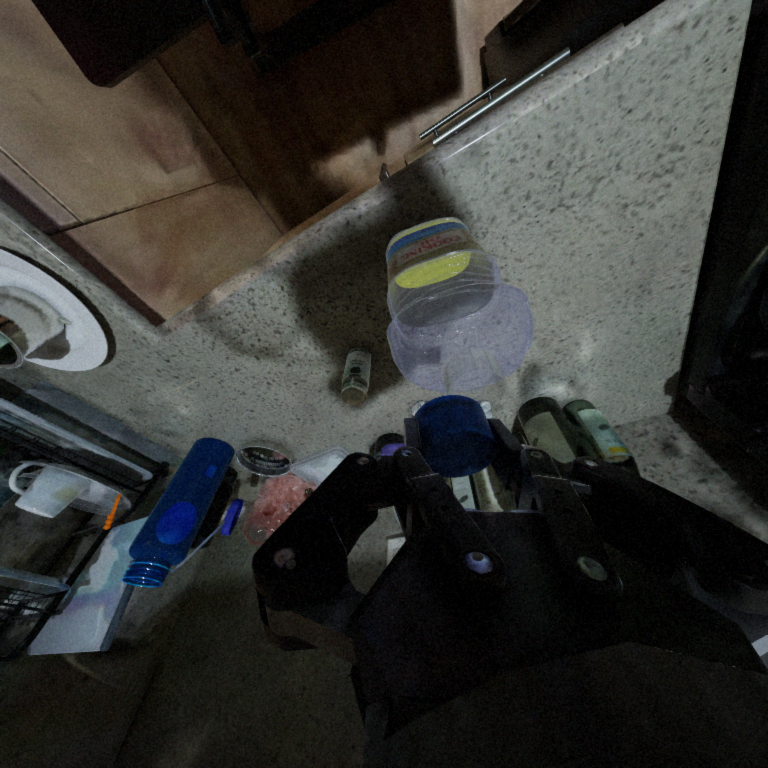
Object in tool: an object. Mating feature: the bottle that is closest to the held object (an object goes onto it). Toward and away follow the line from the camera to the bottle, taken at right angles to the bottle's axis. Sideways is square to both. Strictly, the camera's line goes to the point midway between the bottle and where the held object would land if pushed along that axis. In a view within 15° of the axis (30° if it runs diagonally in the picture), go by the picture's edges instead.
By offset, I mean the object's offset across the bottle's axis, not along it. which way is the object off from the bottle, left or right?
left
